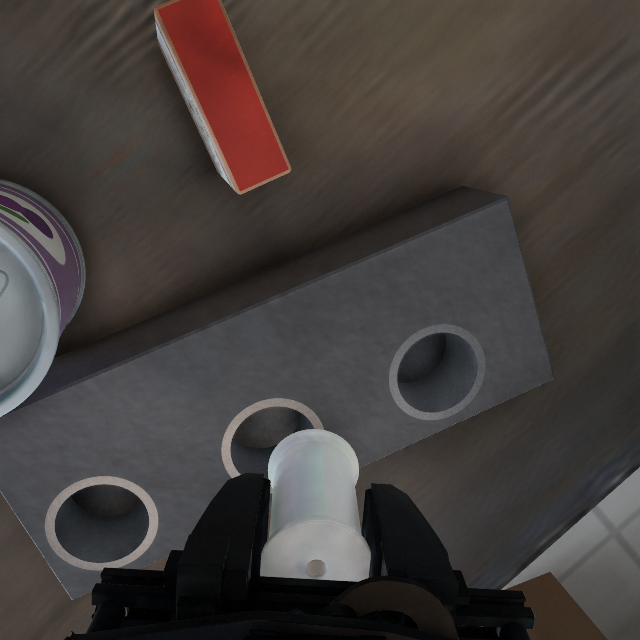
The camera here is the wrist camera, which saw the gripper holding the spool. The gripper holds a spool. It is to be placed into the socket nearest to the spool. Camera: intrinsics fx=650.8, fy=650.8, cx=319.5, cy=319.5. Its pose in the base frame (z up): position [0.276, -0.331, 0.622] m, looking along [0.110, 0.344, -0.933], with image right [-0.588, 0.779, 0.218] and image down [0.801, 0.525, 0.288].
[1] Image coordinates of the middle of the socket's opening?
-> x=274, y=446
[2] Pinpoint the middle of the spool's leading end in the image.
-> x=313, y=468
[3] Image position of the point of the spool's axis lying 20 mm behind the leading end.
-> x=314, y=504
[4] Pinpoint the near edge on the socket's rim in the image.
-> x=260, y=409
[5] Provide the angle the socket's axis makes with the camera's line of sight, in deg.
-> 29
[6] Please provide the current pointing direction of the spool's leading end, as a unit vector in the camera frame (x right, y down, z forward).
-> [-0.03, -0.32, 0.95]
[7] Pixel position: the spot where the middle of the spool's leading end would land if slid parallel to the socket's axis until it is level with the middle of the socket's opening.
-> x=302, y=442
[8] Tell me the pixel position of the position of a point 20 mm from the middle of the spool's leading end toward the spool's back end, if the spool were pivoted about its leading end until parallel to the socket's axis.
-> x=327, y=502
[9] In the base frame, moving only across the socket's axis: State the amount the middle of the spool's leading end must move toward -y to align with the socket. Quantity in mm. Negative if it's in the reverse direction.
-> +7.6
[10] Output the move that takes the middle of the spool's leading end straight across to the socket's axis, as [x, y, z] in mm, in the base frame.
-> [6.5, -7.6, 0.0]
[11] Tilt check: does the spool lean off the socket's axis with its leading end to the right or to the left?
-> Right
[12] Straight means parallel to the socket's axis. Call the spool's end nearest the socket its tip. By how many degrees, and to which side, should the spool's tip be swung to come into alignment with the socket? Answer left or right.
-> 11 degrees, left
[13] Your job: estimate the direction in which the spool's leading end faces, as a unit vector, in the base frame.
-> [-0.14, 0.14, -0.98]
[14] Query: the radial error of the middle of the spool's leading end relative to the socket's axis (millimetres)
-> 10.0
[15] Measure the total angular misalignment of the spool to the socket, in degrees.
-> 11
